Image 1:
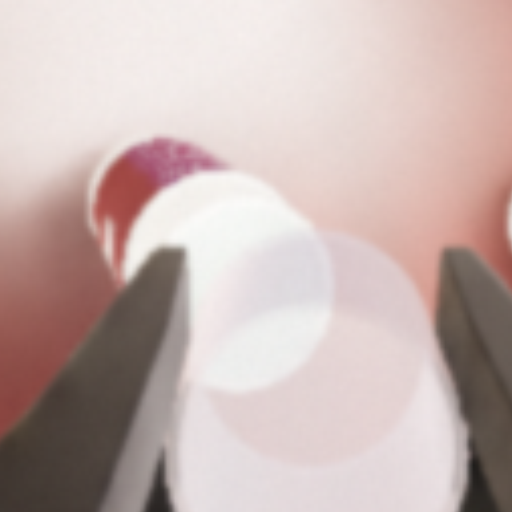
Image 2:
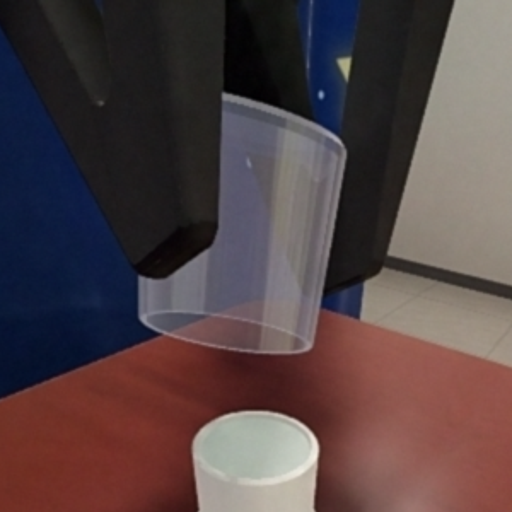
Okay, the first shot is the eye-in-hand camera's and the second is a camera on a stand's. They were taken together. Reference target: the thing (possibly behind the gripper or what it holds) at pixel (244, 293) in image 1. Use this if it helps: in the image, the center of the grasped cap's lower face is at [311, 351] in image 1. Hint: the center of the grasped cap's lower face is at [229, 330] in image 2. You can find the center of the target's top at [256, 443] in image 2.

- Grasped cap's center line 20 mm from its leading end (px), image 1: [316, 435]
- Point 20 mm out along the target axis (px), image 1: [281, 332]
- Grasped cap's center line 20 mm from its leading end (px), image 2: [244, 169]
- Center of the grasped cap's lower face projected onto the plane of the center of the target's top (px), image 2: [235, 443]
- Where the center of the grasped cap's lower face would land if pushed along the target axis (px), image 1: [269, 309]
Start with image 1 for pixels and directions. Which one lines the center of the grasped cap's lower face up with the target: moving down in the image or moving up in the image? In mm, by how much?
Up, 2.0 mm
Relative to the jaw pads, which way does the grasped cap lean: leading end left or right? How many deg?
0°
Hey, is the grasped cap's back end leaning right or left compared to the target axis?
Left
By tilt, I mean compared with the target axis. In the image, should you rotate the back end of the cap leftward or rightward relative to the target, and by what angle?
Rightward, 13°
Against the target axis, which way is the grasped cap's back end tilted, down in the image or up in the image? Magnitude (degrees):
Down, 6°
